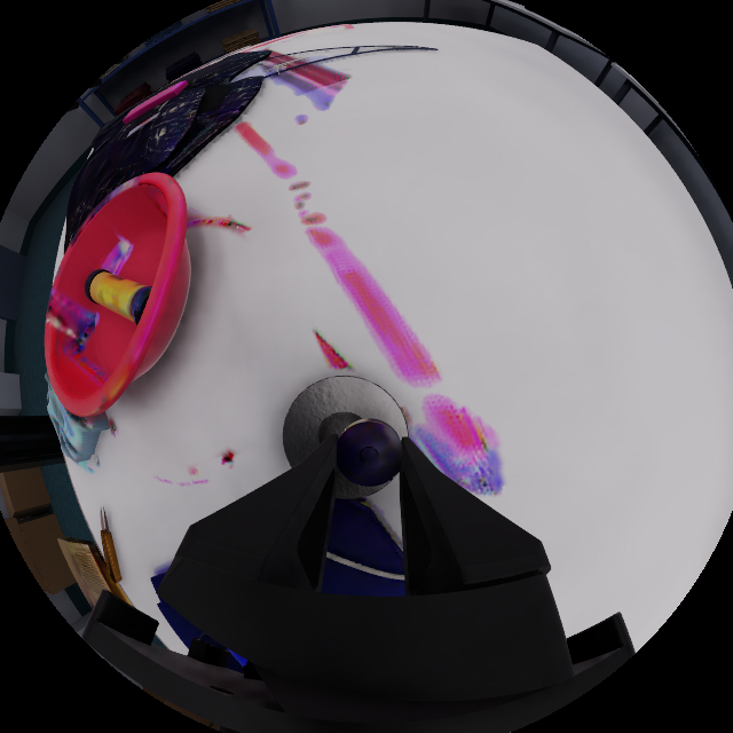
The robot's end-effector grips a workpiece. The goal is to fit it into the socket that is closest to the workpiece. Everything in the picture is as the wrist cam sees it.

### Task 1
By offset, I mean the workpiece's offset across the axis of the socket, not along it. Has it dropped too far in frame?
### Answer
Yes
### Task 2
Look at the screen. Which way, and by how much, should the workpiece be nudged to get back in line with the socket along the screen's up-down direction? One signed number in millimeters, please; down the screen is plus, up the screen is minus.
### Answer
-1.1 mm
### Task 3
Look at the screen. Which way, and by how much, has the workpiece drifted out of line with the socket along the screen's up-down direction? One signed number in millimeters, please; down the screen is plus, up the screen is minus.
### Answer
+1.1 mm
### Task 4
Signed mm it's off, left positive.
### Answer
-12.9 mm
